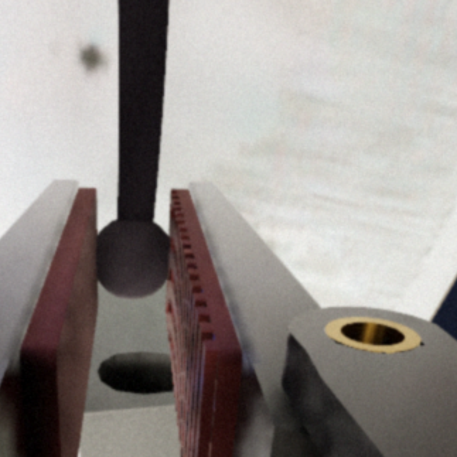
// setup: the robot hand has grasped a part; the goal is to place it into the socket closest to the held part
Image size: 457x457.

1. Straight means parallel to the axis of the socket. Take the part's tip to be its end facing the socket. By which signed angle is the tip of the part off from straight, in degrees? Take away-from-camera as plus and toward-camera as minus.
-5°

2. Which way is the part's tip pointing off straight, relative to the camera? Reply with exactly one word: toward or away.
toward

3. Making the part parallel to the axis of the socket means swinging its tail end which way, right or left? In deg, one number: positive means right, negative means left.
0

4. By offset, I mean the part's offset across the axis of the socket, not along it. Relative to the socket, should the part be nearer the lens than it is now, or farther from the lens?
Farther

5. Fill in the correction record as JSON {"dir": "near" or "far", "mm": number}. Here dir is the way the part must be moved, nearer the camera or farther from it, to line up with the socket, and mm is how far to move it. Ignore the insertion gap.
{"dir": "far", "mm": 6.2}

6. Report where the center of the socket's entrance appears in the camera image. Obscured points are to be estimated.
(144, 372)

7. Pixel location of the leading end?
(132, 297)

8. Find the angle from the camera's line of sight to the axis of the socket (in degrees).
55 deg

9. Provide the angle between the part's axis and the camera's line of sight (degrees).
66 deg

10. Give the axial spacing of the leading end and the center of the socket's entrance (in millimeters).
20.7 mm

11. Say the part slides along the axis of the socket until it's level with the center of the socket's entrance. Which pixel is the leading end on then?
(132, 389)

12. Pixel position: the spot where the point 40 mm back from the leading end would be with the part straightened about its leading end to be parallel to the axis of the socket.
(133, 43)

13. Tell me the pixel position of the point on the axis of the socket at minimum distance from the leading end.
(145, 281)

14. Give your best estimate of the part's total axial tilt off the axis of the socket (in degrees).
5 deg
